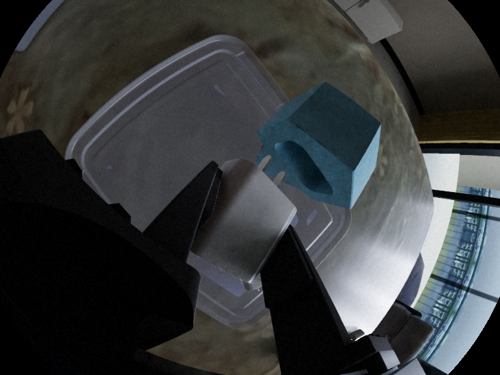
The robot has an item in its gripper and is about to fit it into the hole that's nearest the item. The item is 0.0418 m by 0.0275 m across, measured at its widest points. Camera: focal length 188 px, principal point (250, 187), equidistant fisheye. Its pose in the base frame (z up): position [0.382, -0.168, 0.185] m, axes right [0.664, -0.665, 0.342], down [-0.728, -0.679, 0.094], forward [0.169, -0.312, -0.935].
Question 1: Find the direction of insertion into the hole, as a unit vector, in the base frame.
[1.00, 0.00, 0.00]

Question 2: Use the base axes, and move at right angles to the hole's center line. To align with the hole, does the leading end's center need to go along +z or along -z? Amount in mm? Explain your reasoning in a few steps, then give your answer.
Move right ≈ 13.6 mm, along [0.00, -0.91, 0.41]
Move farther from the camera ≈ 10.4 mm, along [0.00, -0.41, -0.91]
z: 13.6 × 0.41 + 10.4 × -0.91 = -3.9 mm
=> 3.9 mm -z

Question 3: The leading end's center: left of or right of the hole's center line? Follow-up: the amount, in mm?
13.6 mm left

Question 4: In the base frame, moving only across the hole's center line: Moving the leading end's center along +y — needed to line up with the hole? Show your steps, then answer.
Move right ≈ 13.6 mm, along [0.00, -0.91, 0.41]
Move farther from the camera ≈ 10.4 mm, along [0.00, -0.41, -0.91]
y: 13.6 × -0.91 + 10.4 × -0.41 = -16.6 mm
=> No

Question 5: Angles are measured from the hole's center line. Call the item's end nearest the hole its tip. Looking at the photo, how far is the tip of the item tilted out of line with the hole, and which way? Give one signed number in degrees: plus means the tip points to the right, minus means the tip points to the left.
-8°

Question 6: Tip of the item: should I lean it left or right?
Right.

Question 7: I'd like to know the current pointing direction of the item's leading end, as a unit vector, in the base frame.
[0.98, 0.08, -0.17]

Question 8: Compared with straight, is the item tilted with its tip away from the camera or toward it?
It's tilted with its tip away from the camera.

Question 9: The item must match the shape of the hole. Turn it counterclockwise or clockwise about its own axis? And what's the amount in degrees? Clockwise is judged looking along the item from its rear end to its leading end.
7 degrees counterclockwise

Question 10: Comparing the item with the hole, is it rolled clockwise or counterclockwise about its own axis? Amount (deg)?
7 degrees clockwise

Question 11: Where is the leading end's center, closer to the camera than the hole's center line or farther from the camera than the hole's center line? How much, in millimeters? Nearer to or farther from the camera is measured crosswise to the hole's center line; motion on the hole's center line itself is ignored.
10.4 mm closer

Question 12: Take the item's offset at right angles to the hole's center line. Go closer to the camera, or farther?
Farther.

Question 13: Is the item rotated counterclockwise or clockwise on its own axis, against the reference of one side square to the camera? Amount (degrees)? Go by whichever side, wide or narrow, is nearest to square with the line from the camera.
31 degrees clockwise

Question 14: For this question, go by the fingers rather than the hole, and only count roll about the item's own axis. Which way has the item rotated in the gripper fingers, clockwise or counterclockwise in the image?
Clockwise
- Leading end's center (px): (276, 164)
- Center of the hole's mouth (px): (303, 169)
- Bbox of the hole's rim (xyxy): [274, 140, 332, 194]
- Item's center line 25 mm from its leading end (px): (251, 202)
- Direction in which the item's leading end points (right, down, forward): [0.54, -0.79, 0.30]
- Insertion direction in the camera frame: [0.66, -0.73, 0.17]
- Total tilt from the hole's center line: 11 degrees
